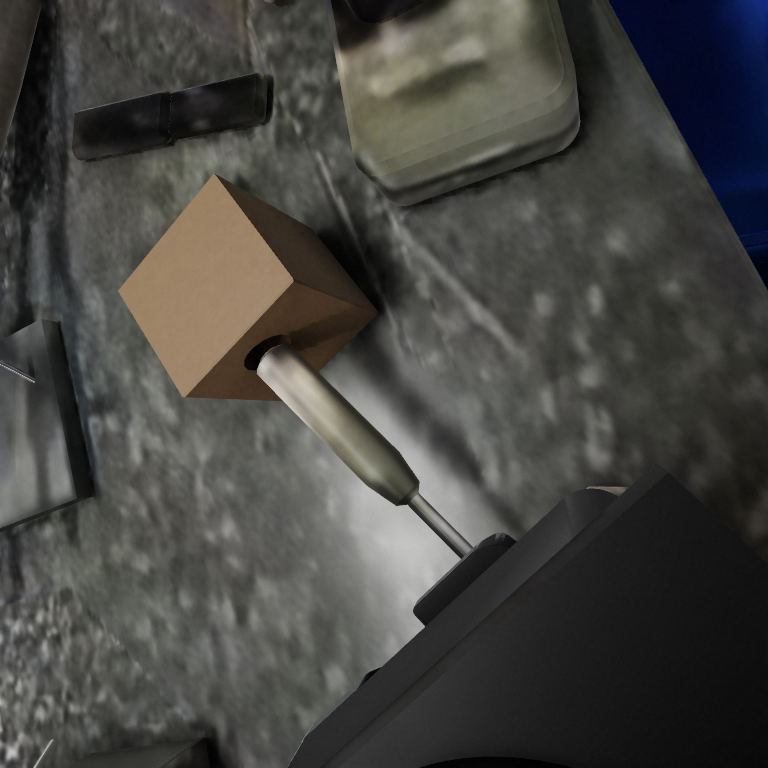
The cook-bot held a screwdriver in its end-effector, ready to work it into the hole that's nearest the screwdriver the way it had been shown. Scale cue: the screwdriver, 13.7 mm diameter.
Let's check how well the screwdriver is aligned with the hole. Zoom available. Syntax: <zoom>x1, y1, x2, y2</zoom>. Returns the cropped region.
<zoom>180, 310, 390, 520</zoom>
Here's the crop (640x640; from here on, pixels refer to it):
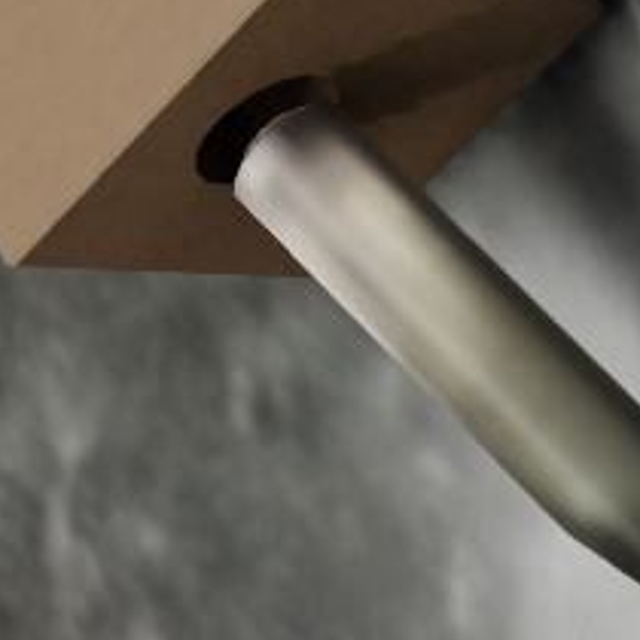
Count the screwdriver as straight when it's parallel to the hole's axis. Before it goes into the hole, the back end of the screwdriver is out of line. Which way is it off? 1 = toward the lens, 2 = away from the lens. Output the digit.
2
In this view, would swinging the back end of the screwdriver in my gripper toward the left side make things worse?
No
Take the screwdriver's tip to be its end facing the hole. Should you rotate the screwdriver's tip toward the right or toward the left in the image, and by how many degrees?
Toward the right, 10°
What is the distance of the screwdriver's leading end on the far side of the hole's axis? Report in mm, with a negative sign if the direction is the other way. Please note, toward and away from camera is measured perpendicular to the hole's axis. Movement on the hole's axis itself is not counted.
0.0
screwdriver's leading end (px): (274, 138)
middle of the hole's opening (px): (267, 130)
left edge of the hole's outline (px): (198, 176)
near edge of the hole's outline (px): (245, 98)
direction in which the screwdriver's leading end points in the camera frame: [-0.71, -0.68, 0.21]
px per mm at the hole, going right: 9.8
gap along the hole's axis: 1.2 mm
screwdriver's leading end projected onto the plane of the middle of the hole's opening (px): (268, 130)
